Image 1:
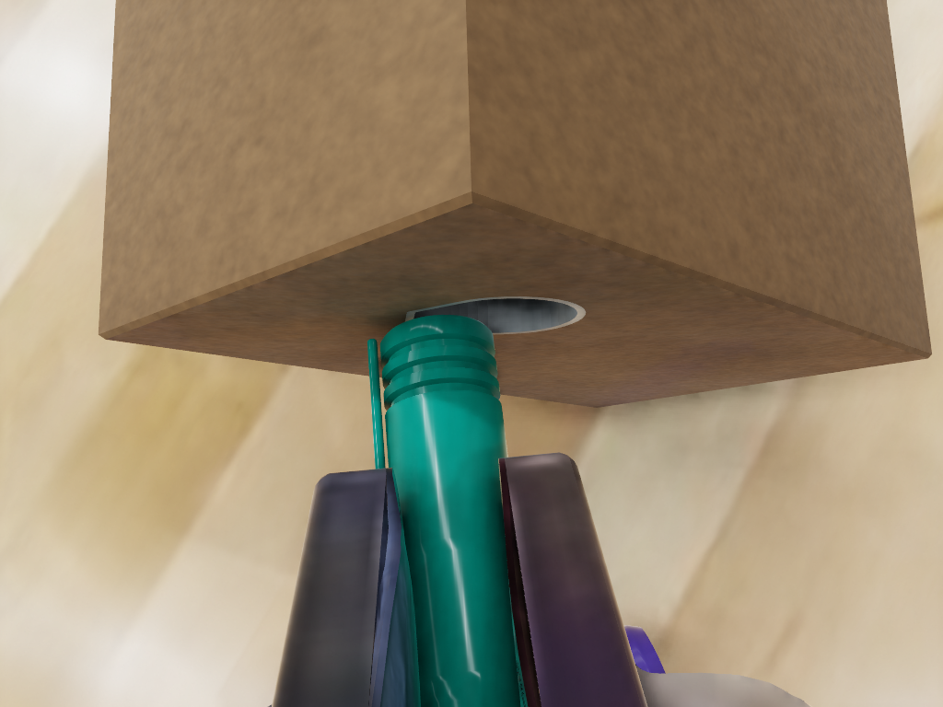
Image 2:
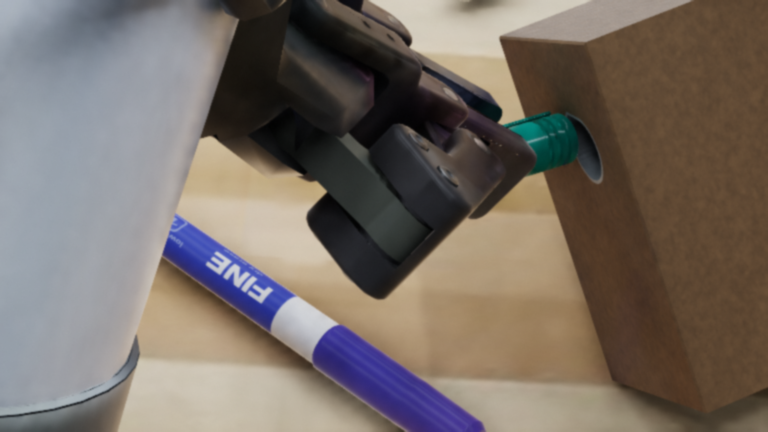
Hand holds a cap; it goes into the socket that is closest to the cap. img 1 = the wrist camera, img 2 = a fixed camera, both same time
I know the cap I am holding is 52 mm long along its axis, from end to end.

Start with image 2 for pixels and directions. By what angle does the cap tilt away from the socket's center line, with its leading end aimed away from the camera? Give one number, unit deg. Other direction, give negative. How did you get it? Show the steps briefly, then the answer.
Leading end at x=563, y=135
10 mm back along its center line: x=528, y=146
If it were straight, that would be at x=525, y=150
The difference has a component of 3.0 px toward the camera
At about 1.32 px/mm, that's 3.0 / 1.32 = 2.3 mm
Its back end leans asin(2.3 / 10) = 13° that way, so its leading end points away from the camera
Answer: 13
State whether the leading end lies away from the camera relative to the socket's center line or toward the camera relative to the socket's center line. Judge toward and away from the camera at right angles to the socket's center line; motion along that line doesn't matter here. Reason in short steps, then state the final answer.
Image 2: leading end at x=563, y=135, socket at x=583, y=146
Image 1: leading end at x=429, y=338, socket at x=494, y=317
Let g be the gap along the axis, d the offset away from image 2's camera, and s the offset downward in image 2
s ≈ -4.2 mm
In image 2 it looks 3.4 mm out along the axis: 0.95 g + 0.32 d = 3.4
In image 1 it looks -7.0 mm across the axis (right is positive): -0.6 d + 0.8 s = -7.0
Solving: g = 1.5 mm, d = 6.1 mm
Answer: away
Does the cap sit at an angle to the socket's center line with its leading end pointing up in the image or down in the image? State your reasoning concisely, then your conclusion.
Leading end at x=563, y=135
10 mm back along its center line: x=528, y=146
If it were straight, that would be at x=525, y=150
The difference has a component of 2.4 px up in the image
At about 4.32 px/mm, that's 2.4 / 4.32 = 0.6 mm
Its back end leans asin(0.6 / 10) = 3° that way, so its leading end points down in the image
Answer: down
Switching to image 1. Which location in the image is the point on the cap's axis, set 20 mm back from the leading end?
x=449, y=523
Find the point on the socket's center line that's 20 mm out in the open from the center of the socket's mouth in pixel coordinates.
x=501, y=512
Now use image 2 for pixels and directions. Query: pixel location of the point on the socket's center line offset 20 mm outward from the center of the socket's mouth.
x=506, y=177
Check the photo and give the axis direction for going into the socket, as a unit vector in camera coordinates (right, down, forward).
[0.90, -0.36, 0.26]
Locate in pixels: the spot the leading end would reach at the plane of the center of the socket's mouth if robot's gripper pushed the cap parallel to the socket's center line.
x=569, y=133
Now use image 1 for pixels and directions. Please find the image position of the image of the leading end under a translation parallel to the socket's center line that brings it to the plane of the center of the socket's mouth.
x=429, y=324
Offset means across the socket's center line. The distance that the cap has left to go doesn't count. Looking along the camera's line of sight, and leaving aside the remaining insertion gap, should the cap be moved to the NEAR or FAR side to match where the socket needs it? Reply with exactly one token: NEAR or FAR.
NEAR
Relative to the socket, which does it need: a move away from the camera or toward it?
toward
